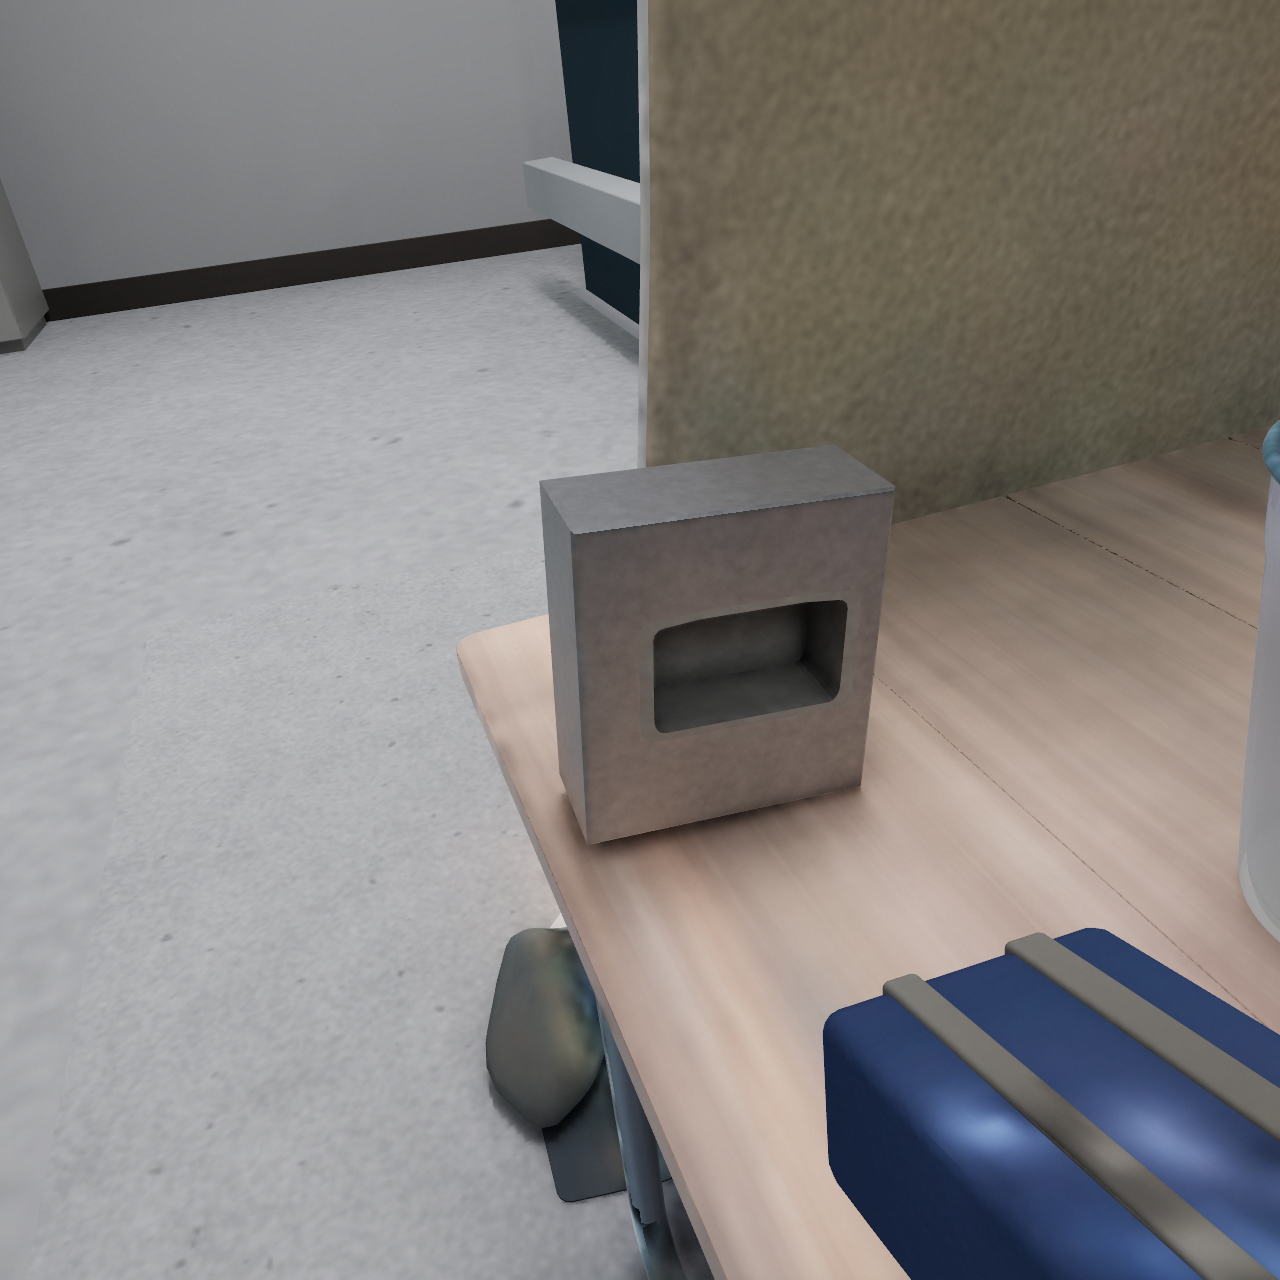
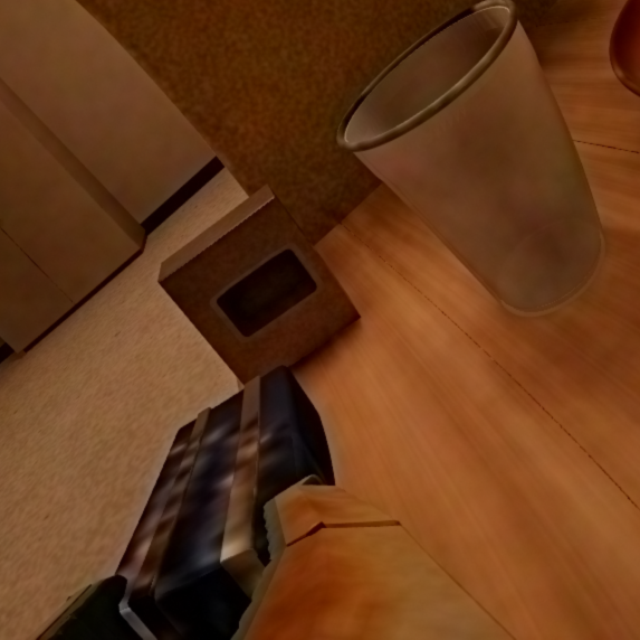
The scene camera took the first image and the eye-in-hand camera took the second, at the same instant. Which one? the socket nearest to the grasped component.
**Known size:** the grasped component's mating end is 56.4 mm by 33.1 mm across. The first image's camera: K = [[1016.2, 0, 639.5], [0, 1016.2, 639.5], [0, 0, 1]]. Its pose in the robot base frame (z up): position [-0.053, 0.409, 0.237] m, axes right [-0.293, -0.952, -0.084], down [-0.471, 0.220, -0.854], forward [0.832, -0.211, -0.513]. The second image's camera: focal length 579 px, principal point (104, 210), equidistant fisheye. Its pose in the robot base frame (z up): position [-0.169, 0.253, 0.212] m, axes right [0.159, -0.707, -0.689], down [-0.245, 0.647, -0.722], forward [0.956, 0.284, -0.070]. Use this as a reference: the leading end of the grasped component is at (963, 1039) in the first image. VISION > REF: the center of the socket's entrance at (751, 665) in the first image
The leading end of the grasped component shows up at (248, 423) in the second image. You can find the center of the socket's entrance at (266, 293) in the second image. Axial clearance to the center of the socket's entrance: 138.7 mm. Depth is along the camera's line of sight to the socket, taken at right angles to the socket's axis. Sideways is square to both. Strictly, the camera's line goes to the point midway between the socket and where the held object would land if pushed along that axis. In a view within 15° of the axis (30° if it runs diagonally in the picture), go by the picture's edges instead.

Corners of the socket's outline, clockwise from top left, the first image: (653, 627), (849, 595), (838, 700), (654, 735)
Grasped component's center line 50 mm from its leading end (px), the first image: (1223, 1266)
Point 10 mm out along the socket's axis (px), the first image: (764, 683)
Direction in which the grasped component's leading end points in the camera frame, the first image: [-0.36, -0.21, 0.91]
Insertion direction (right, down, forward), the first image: [-0.29, -0.47, 0.83]
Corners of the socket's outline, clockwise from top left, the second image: (213, 299), (288, 245), (319, 287), (245, 339)
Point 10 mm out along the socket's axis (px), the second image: (268, 300)
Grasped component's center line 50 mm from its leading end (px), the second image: (244, 470)
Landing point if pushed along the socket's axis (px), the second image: (234, 299)
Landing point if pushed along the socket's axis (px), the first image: (689, 647)

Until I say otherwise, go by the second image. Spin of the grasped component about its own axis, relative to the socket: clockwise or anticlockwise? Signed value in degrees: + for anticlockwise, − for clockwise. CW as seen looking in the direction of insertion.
-1.2

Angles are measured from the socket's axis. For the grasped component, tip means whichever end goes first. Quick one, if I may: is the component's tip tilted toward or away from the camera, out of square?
Away

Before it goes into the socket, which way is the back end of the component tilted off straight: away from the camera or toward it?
The back end is tilted 16.1° toward the camera.

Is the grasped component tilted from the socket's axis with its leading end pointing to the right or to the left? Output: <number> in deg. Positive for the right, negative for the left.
+2.2

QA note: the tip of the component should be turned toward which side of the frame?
Left

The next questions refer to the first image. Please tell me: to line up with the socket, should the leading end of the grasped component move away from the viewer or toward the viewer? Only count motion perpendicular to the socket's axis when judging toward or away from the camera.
Away

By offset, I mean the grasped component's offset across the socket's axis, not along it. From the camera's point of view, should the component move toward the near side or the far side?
Toward the far side.

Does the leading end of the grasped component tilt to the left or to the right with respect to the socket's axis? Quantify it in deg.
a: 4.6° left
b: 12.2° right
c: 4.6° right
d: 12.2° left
d

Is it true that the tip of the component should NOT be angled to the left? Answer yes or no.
yes
